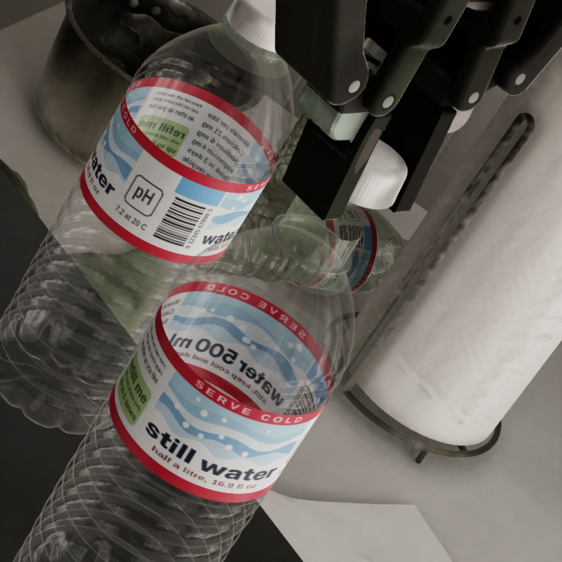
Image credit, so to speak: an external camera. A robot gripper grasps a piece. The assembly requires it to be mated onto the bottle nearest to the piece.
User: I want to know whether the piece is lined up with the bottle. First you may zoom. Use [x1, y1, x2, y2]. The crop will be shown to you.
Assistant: [210, 130, 440, 360]
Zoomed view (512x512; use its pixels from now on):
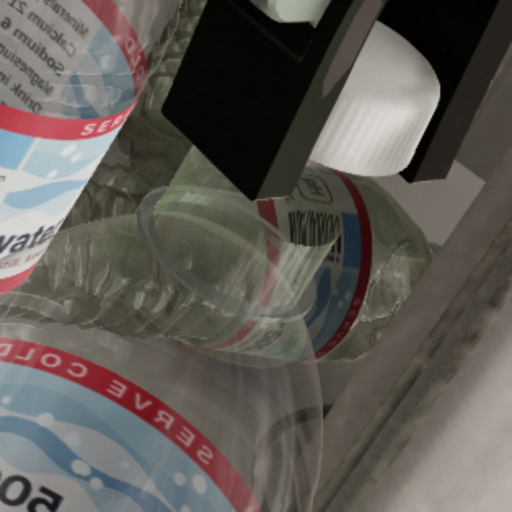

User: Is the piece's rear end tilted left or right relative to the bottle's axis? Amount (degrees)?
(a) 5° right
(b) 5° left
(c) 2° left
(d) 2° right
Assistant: b

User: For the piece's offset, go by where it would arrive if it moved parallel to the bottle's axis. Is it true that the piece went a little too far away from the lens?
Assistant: Yes

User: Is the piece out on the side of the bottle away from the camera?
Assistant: Yes
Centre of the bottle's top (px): x=229, y=248
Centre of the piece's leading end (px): x=322, y=116
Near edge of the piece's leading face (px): x=298, y=153
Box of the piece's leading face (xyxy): [231, 59, 411, 176]
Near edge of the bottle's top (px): x=203, y=290
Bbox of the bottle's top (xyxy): [141, 183, 317, 315]
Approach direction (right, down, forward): [-0.46, 0.74, 0.50]
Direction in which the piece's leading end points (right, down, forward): [-0.39, 0.78, 0.49]
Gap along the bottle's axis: 23.3 mm
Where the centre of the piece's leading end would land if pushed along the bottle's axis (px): x=243, y=242
